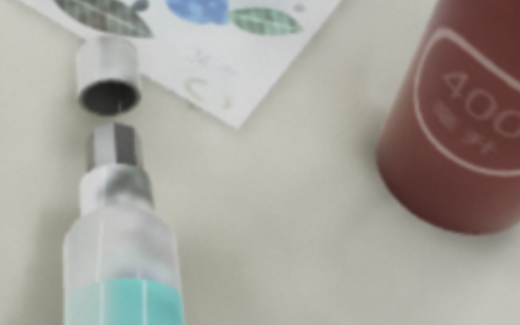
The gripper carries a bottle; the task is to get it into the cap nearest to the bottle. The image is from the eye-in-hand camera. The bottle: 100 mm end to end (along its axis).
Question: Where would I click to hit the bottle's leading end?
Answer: (113,140)
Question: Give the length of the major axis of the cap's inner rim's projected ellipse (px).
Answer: 54
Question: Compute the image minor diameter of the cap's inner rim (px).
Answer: 32
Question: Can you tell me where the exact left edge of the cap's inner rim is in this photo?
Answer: (82,100)
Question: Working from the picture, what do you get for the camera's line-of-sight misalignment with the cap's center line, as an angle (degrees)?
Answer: 53
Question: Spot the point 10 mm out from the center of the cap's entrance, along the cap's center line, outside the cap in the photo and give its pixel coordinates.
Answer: (110,119)
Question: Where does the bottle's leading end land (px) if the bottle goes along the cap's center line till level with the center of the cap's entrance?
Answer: (109,77)
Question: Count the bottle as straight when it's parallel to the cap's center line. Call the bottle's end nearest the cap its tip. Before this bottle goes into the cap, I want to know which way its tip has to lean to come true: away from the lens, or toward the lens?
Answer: Toward the lens
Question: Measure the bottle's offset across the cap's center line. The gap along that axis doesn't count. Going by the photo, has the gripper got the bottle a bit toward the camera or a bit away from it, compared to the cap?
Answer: A bit toward the camera, 13.0 mm.
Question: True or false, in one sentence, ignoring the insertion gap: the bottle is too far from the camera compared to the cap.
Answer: False, it is not too far from the camera.
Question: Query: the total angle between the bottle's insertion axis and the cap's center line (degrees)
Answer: 5
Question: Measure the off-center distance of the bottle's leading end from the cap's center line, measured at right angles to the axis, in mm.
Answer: 13.0
